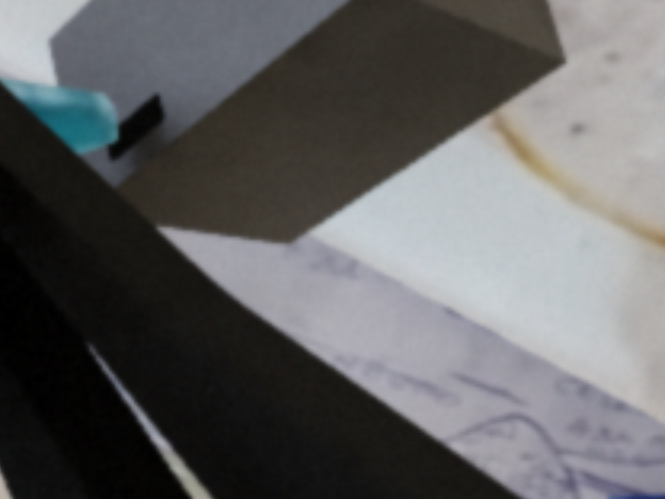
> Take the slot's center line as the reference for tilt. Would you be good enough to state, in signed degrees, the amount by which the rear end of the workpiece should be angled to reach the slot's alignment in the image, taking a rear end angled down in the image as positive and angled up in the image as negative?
-6°

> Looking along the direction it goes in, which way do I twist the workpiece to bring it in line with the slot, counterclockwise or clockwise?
Twist it 21° clockwise.

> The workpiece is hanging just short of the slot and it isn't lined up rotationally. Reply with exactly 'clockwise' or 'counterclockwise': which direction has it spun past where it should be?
counterclockwise

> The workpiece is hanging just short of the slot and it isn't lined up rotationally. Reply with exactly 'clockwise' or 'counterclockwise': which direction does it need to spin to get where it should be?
clockwise
